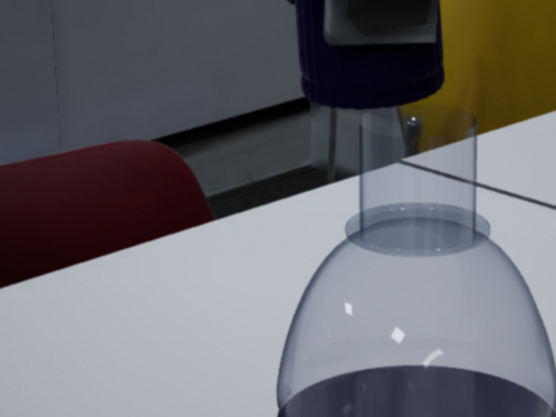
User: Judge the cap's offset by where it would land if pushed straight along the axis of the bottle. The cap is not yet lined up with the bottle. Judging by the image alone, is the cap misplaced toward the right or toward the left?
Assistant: Toward the left
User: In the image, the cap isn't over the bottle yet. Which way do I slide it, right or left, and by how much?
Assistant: Right, 9 mm
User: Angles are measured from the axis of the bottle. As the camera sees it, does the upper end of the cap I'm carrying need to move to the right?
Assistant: Yes
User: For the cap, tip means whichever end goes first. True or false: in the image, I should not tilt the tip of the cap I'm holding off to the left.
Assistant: False
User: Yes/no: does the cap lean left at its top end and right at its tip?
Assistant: yes
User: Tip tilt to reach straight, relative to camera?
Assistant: 3° toward the camera.
